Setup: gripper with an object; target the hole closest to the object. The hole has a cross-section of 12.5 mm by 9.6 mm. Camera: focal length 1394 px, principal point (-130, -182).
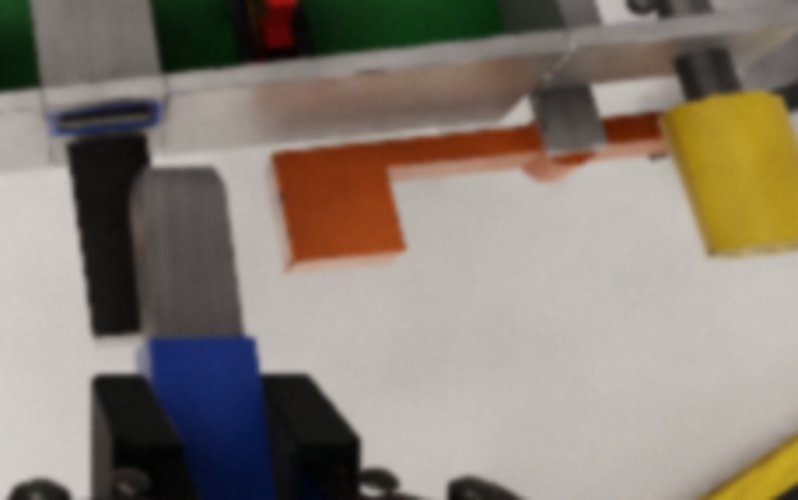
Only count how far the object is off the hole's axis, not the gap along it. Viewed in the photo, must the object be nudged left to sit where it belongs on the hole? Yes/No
Yes

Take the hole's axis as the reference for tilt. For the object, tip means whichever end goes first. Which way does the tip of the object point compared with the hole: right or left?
Right
